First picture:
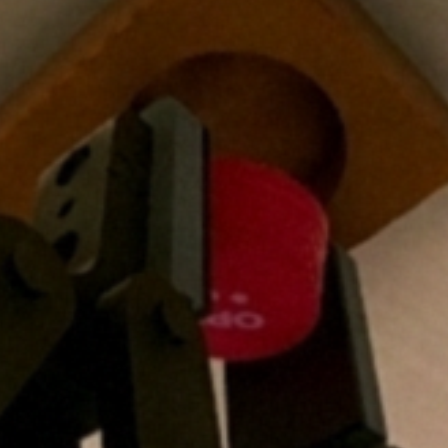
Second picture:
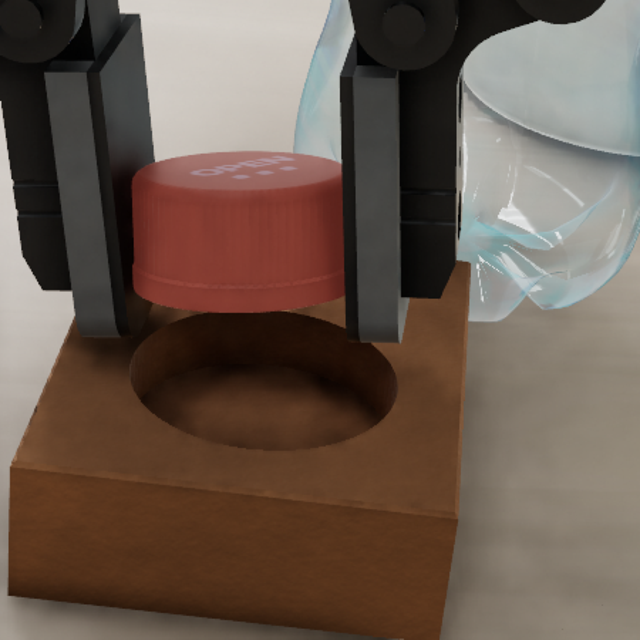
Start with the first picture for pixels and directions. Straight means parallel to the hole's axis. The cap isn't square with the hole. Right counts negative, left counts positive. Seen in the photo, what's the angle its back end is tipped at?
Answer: 4°
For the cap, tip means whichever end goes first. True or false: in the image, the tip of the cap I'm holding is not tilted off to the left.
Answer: True
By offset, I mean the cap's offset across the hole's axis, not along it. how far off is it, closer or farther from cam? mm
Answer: farther, 5 mm
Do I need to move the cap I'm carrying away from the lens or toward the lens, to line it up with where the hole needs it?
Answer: I need to move it toward the lens.
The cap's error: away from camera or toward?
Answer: Away from the camera.
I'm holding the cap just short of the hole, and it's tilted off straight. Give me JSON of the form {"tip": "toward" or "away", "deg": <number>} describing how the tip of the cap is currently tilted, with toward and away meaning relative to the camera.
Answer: {"tip": "toward", "deg": 15}
